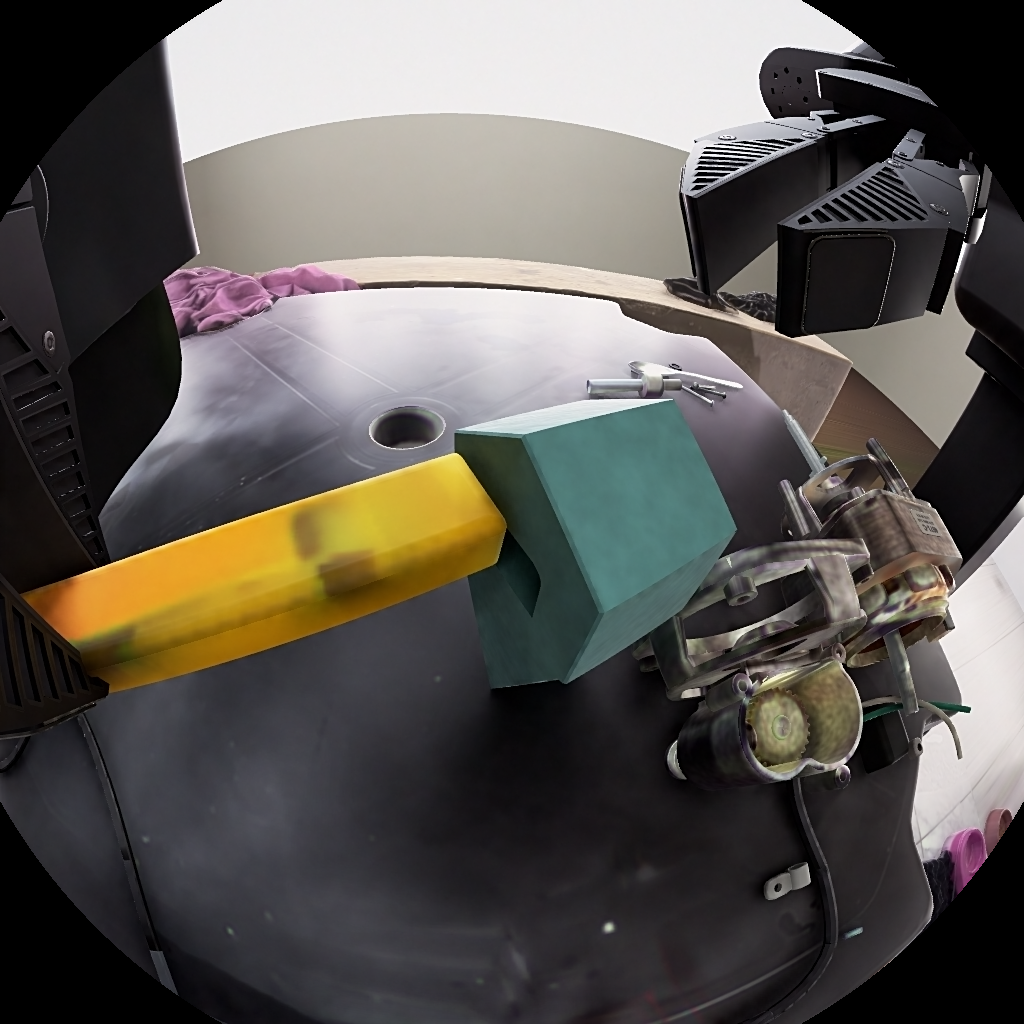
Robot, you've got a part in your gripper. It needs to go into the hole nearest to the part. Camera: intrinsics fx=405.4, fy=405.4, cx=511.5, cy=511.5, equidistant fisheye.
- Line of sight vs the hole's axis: 69 deg
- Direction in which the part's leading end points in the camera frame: [0.87, -0.27, 0.41]
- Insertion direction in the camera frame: [0.86, -0.31, 0.41]
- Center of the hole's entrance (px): (506, 556)
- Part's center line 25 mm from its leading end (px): (358, 541)

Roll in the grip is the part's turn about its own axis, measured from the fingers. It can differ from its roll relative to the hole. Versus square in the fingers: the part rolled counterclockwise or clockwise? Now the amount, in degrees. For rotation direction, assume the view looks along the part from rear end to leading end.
5 deg clockwise
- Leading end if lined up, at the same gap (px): (499, 559)

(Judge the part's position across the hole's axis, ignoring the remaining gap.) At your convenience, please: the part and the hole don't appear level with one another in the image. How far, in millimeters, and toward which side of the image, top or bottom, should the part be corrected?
Toward the bottom, 11.3 mm
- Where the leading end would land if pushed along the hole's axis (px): (490, 501)
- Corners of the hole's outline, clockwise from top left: (481, 493), (543, 576), (532, 618), (479, 541)

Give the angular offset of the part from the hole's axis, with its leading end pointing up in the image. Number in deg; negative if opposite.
-2

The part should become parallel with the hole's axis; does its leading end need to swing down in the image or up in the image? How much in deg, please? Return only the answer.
2 deg up
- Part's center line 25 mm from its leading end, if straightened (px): (359, 546)

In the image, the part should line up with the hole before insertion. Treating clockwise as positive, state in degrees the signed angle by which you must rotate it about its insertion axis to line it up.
-7°

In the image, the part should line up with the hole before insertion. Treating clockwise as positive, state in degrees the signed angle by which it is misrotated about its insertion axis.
+7°
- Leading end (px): (482, 504)
